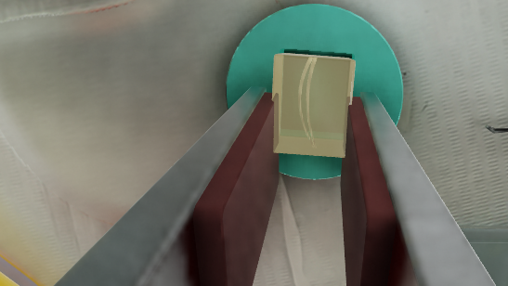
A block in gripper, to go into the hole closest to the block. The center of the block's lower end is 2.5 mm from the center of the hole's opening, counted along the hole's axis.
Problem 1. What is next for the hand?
It's lined up and straight, so guide it straight in.

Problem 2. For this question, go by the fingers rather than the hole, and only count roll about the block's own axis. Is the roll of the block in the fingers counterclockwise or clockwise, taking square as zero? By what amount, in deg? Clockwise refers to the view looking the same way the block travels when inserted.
Clockwise, 2°
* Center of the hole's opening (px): [314, 96]
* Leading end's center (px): [314, 97]
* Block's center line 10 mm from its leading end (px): [312, 104]
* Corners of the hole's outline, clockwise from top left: [279, 48], [354, 54], [347, 142], [275, 137]
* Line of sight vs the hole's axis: 10°
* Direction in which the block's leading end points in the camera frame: [0.00, -0.17, 0.98]
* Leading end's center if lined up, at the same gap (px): [313, 98]
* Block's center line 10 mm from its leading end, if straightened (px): [312, 105]
